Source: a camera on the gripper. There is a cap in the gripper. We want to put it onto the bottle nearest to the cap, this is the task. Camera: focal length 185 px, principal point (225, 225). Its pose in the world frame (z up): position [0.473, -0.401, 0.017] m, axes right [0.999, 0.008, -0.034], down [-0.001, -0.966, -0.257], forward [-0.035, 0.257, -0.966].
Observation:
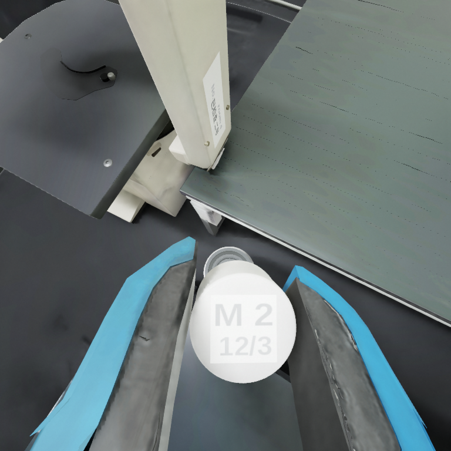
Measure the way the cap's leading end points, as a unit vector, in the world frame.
[-0.06, 0.21, -0.98]
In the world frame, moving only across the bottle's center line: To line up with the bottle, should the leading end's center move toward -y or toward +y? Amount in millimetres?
+y, 14.9 mm
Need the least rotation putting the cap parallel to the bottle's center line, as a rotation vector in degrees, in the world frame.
[-12, -3, 0]
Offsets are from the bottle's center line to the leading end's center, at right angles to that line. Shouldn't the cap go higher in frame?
Yes
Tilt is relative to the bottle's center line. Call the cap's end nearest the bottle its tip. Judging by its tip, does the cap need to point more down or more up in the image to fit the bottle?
down
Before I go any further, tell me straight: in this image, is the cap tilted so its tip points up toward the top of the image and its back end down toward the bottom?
Yes
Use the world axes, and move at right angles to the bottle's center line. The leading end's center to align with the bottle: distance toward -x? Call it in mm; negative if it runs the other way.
4.7
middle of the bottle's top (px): (228, 272)
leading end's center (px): (237, 301)
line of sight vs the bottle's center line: 1°
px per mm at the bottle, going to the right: 1.4
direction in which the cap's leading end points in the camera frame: [-0.03, 0.05, 1.00]
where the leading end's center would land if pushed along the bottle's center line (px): (235, 294)
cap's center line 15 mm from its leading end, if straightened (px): (238, 306)
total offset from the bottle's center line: 15.7 mm
